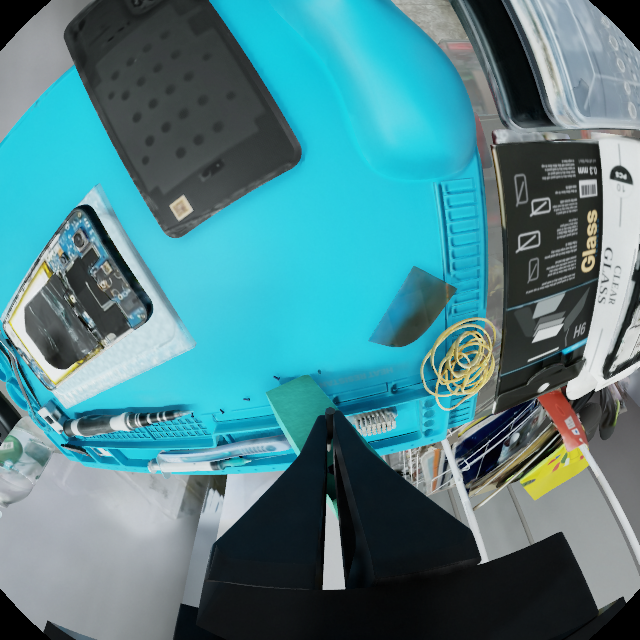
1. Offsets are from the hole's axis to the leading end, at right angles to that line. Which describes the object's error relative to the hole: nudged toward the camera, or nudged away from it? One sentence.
It's nudged away from the camera.
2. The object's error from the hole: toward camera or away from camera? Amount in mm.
Away from camera, 9 mm.
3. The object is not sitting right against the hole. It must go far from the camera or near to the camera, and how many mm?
Near to the camera, by 9 mm.
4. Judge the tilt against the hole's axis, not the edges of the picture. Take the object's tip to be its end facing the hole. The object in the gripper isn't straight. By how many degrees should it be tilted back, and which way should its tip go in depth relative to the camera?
2°, tip toward the camera
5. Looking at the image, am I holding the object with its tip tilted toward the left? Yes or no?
Yes
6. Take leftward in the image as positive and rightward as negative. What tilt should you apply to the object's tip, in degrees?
-9°
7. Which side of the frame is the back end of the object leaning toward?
Right
